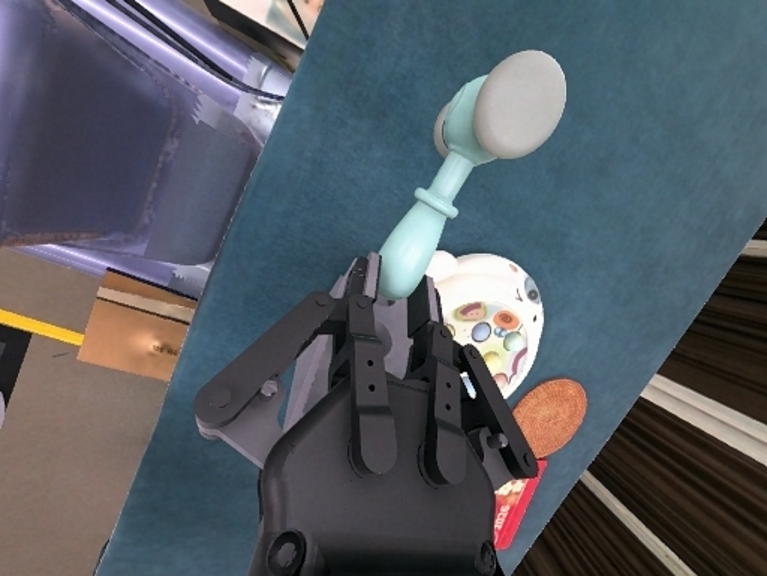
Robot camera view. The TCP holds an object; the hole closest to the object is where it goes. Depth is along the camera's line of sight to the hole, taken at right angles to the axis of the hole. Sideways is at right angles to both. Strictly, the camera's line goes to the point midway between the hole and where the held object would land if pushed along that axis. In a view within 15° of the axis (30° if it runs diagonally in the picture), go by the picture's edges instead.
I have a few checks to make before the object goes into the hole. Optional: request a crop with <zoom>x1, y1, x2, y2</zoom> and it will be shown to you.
<zoom>250, 150, 570, 470</zoom>
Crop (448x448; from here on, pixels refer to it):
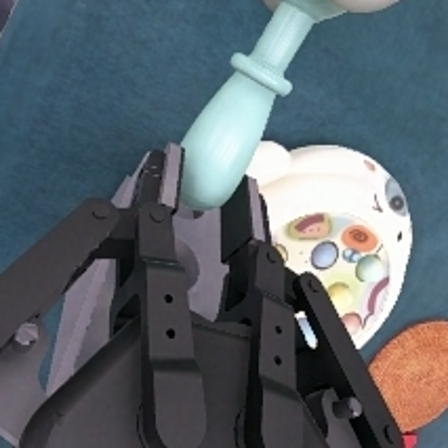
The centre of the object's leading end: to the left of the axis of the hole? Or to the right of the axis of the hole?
Left
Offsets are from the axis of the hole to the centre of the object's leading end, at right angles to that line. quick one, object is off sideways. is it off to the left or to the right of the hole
to the left
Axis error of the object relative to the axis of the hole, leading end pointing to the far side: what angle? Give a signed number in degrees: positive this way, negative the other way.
-17
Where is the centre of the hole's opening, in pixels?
(170, 261)
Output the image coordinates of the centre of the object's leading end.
(186, 205)
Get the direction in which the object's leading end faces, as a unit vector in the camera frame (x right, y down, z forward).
[-0.47, 0.81, 0.36]
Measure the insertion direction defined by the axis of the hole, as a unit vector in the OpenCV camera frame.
[-0.49, 0.60, 0.64]
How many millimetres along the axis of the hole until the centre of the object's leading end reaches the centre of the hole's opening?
34.0 mm
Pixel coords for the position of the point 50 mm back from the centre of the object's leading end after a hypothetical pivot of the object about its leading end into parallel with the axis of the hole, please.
(249, 129)
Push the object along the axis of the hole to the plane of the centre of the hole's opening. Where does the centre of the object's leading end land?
(155, 241)
